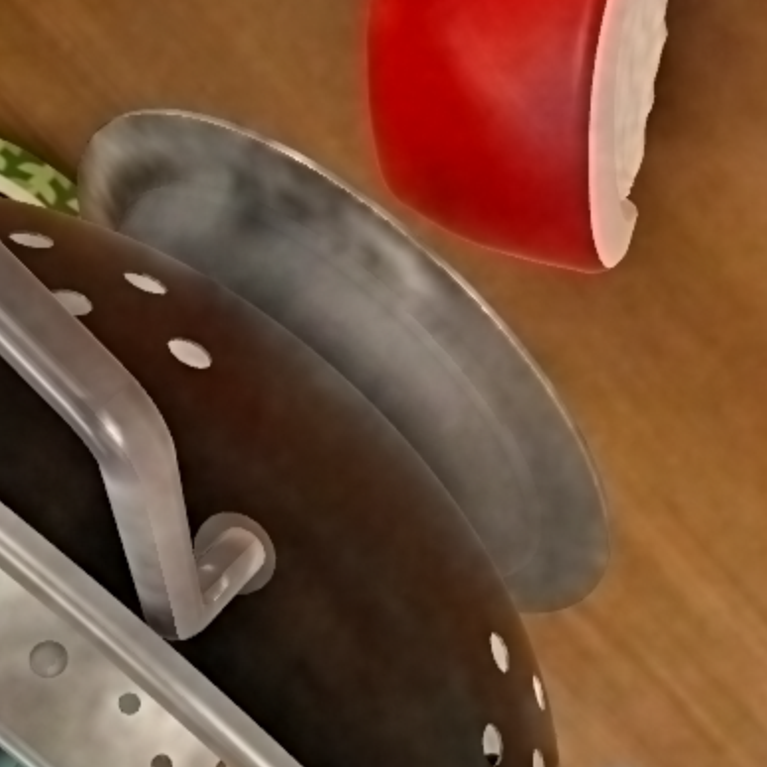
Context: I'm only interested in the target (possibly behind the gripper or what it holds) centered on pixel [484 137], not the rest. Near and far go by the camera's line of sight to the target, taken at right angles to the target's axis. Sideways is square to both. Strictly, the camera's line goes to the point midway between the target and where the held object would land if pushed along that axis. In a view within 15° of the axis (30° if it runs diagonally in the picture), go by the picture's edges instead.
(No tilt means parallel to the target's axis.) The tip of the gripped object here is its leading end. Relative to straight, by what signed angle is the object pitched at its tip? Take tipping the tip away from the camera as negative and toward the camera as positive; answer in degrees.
+9°
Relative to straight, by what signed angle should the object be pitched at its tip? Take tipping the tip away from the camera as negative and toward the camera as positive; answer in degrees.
-9°
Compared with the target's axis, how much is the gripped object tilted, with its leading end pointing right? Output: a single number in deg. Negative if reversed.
6
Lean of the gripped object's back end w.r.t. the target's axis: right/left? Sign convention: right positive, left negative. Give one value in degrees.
-6
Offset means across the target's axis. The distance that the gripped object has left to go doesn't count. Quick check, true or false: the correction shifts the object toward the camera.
True
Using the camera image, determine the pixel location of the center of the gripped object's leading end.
(332, 382)
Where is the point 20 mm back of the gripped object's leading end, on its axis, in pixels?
(187, 542)
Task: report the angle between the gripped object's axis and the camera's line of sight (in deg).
66 degrees
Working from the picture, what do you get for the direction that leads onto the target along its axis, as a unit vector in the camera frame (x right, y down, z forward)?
[0.42, -0.68, 0.60]
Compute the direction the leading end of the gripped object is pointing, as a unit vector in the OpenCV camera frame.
[0.57, -0.68, 0.47]
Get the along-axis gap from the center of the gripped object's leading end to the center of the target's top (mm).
34 mm
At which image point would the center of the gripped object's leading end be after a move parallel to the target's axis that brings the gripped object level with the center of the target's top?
(486, 165)
